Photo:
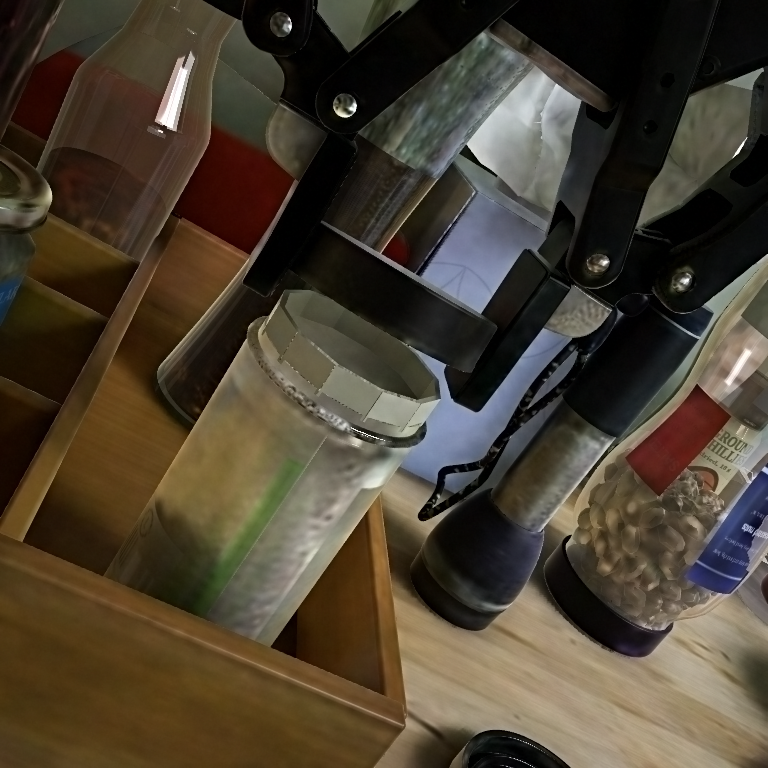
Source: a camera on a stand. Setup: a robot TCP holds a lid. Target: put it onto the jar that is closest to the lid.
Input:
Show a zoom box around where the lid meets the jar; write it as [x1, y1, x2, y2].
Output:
[220, 200, 510, 490]
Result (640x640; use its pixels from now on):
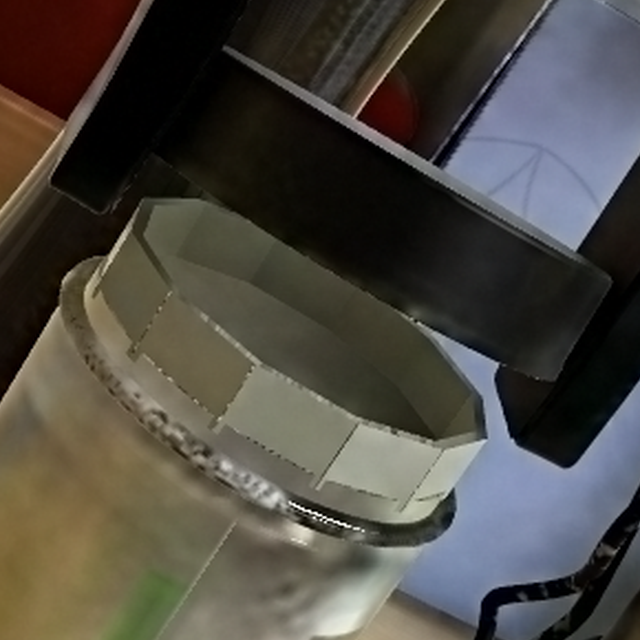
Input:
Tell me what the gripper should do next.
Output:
Tilt the lid's top 3 deg right and 11 deg closer to the camera, pivoting on its leading end. Move the lid 1 mm closer to the camera. Then guide it straight on.
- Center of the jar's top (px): [314, 316]
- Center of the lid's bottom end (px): [348, 257]
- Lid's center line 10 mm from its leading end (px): [397, 173]
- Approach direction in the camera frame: [-0.53, 0.78, 0.33]
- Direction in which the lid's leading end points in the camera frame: [-0.50, 0.85, 0.14]
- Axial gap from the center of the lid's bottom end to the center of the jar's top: 7 mm
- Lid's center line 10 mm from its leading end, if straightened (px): [399, 178]
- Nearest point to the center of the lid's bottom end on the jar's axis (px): [351, 261]
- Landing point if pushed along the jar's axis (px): [311, 312]
